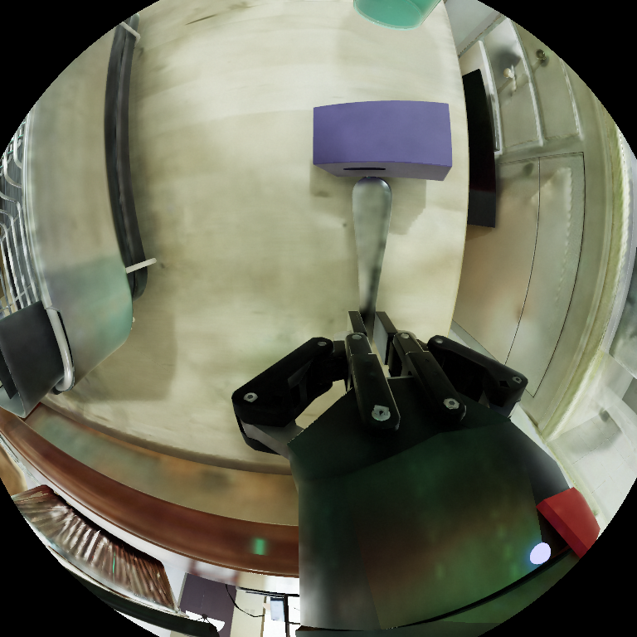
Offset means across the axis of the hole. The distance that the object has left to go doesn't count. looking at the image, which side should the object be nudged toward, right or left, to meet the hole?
left
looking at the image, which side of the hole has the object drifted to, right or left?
right
